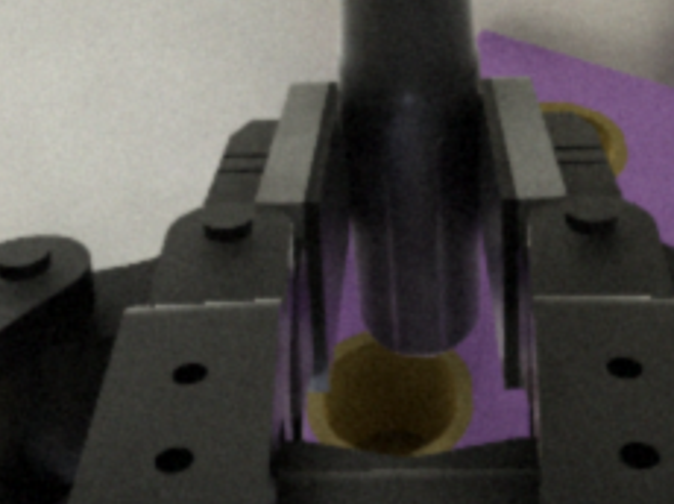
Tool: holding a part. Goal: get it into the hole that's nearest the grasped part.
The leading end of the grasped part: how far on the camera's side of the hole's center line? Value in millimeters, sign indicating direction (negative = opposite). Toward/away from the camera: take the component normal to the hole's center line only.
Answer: -2.5
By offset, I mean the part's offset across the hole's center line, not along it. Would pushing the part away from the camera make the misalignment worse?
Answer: Yes
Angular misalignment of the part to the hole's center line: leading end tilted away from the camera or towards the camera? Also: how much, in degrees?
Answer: 0.3° towards
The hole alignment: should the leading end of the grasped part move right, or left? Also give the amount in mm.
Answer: 5.2 mm left
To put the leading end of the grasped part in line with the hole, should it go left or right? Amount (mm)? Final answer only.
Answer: 5.2 mm left
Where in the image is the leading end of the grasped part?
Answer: [420, 318]
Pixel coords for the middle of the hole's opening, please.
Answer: [389, 395]
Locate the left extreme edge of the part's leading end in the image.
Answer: [365, 321]
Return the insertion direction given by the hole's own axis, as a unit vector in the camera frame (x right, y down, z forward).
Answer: [0.05, 0.85, 0.53]
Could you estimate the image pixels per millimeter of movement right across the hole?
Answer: 6.6
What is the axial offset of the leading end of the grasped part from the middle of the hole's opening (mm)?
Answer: 13.8
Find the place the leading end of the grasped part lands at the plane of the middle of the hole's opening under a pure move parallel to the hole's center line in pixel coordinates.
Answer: [423, 379]
